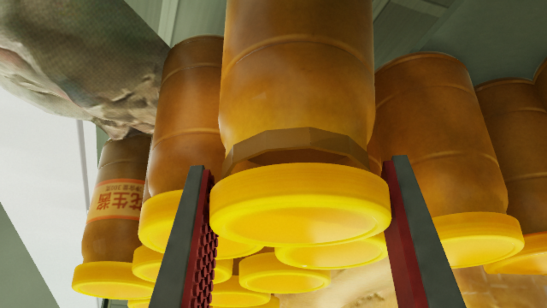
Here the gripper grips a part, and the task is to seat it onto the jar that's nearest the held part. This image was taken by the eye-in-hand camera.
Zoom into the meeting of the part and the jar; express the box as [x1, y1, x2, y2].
[190, 10, 470, 290]
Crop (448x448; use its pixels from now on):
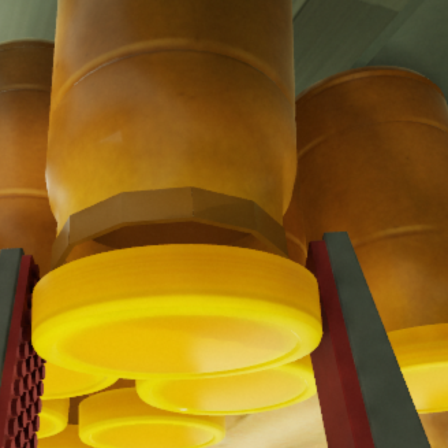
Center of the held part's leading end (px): [173, 300]
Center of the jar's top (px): [169, 279]
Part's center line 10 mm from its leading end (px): [175, 346]
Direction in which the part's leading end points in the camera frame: [-0.01, -0.91, 0.42]
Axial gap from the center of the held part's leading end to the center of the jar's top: 7 mm
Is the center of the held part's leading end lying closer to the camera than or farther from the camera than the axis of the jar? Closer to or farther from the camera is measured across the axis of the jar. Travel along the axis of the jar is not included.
Closer
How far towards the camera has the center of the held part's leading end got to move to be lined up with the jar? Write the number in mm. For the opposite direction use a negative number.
-4
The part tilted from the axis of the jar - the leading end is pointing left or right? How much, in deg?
0 degrees
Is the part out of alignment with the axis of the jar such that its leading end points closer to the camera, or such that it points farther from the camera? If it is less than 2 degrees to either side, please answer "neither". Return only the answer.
Closer
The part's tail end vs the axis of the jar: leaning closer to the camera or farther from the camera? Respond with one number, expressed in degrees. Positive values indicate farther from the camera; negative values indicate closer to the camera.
6
